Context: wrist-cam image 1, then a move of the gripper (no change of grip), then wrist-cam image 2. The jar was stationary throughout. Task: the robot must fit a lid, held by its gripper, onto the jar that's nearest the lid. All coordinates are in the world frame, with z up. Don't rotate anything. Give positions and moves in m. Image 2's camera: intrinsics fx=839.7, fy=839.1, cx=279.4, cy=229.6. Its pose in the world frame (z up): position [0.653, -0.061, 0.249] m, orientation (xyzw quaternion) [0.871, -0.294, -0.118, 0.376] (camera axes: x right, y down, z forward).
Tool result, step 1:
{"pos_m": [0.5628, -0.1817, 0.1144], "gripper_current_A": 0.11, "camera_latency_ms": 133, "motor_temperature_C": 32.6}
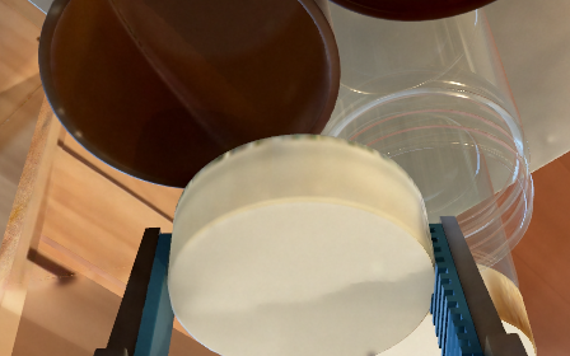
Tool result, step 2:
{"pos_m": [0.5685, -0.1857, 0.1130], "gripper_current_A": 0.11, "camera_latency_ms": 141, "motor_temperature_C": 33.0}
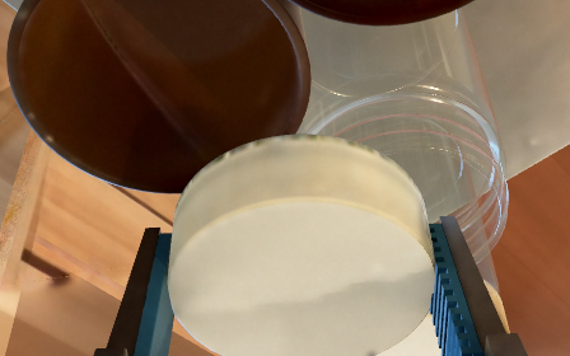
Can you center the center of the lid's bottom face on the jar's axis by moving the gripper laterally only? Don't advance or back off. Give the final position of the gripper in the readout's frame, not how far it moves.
[0.5831, -0.2126, 0.1130]
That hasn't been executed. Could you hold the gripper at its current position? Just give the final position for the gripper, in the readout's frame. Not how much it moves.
[0.5685, -0.1857, 0.1130]
